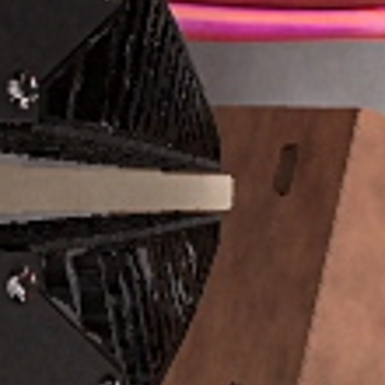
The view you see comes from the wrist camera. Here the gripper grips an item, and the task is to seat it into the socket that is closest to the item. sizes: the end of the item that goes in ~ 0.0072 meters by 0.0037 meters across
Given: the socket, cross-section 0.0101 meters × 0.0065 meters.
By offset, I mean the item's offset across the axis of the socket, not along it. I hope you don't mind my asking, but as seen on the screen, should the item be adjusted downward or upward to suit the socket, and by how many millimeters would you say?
Upward, 7 mm
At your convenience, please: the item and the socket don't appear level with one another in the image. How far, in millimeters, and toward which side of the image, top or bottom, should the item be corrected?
Toward the top, 7 mm
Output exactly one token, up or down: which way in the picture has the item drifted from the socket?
down
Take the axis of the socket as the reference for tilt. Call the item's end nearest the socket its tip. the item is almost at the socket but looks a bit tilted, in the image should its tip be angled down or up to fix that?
its tip should be angled down.
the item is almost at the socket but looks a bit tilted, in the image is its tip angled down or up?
its tip is angled up.
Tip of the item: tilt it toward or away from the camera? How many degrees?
Toward, 3.0°
